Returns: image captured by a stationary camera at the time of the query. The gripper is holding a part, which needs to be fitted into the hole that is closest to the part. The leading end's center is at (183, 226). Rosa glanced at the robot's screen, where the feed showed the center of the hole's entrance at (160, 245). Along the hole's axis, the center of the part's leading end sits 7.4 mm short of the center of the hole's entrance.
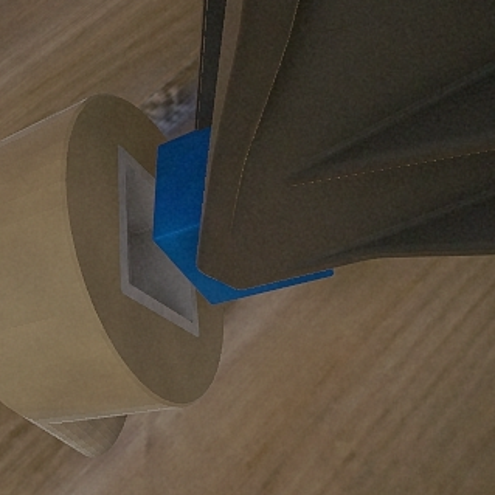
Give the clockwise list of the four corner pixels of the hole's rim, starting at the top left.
(125, 160), (184, 216), (193, 323), (128, 283)
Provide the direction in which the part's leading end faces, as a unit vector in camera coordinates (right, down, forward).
[-0.83, 0.26, 0.50]
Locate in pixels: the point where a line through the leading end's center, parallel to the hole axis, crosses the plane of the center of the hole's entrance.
(152, 236)
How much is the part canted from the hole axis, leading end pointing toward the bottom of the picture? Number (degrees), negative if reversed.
1
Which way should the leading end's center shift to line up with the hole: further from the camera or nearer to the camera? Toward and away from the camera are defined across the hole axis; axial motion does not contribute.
further
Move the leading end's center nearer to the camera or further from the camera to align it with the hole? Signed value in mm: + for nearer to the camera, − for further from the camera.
-2.7
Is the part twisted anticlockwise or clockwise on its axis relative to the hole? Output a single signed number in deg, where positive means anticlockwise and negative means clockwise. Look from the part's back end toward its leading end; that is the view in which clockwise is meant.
-12
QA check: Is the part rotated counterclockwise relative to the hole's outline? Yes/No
No
